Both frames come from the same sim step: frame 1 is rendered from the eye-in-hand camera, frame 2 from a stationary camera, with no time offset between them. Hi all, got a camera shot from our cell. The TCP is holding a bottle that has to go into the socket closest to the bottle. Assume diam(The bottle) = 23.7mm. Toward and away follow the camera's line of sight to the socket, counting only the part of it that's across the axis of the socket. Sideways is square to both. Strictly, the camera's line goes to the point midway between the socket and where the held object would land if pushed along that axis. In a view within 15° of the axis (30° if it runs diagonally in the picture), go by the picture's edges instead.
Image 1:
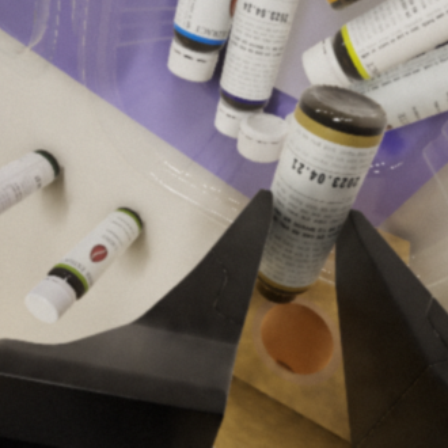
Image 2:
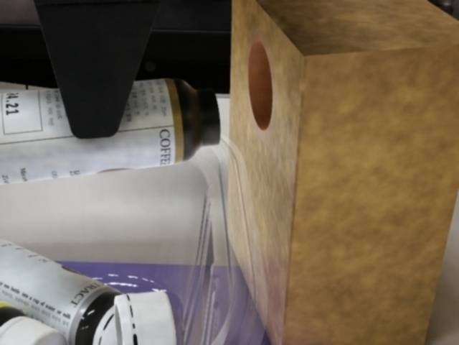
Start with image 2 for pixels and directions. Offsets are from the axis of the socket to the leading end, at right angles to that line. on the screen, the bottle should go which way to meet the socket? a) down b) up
b

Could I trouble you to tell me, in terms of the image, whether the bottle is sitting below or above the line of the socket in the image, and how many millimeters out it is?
Below, 7.8 mm

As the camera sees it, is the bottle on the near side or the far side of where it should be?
the near side

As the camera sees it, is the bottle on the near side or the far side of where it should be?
the near side

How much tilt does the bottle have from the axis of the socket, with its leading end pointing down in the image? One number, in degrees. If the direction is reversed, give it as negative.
-1

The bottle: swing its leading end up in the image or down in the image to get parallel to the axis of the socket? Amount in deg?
down, 1 degree
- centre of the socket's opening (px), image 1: (297, 335)
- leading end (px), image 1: (277, 283)
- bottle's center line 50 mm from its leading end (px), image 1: (322, 164)
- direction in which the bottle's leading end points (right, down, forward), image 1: [-0.23, 0.84, 0.50]
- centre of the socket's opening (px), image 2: (259, 85)
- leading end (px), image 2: (214, 116)
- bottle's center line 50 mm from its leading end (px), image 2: (29, 136)
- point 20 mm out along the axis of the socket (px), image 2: (193, 91)
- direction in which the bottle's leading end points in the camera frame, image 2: [0.97, -0.12, 0.19]
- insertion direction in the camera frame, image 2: [0.97, -0.10, 0.21]
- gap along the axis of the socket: 16.7 mm
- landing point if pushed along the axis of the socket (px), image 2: (271, 111)
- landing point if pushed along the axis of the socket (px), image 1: (266, 313)

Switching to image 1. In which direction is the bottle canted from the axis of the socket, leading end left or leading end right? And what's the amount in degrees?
0 degrees
